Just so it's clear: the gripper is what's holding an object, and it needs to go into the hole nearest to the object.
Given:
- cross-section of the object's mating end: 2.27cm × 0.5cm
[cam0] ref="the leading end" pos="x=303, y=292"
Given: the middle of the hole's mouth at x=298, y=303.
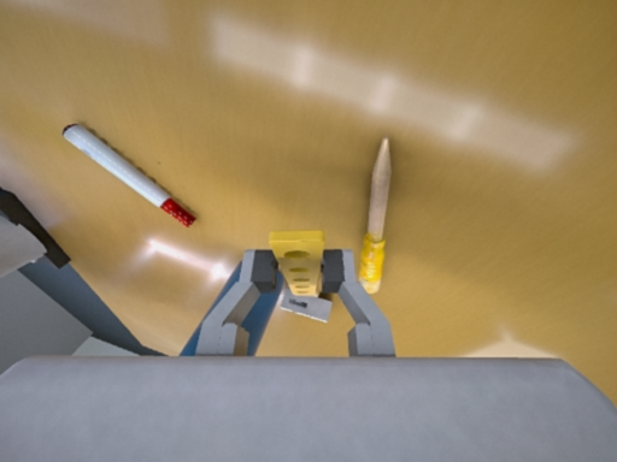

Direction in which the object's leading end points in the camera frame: [-0.01, 0.40, 0.92]
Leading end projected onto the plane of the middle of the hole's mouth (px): x=305, y=300
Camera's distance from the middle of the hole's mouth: 29.6 cm

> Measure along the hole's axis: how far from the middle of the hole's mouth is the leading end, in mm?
Can't tell exactly when looking along the axis: roughly 41 to 71 mm. A look from the side would settle it.

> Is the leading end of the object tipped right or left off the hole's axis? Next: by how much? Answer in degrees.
1 deg left
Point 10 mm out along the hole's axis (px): x=297, y=302
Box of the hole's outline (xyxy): [288, 298, 307, 308]

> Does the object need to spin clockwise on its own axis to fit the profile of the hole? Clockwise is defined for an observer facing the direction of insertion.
Yes

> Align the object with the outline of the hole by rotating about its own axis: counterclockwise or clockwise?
Clockwise

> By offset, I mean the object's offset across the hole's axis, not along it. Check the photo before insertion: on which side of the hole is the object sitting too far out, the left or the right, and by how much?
The right, 9.1 mm

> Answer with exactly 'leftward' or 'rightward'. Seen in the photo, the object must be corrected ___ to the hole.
leftward

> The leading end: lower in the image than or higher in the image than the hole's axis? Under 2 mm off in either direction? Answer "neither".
Higher

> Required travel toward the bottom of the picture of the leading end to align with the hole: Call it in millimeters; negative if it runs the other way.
3.7
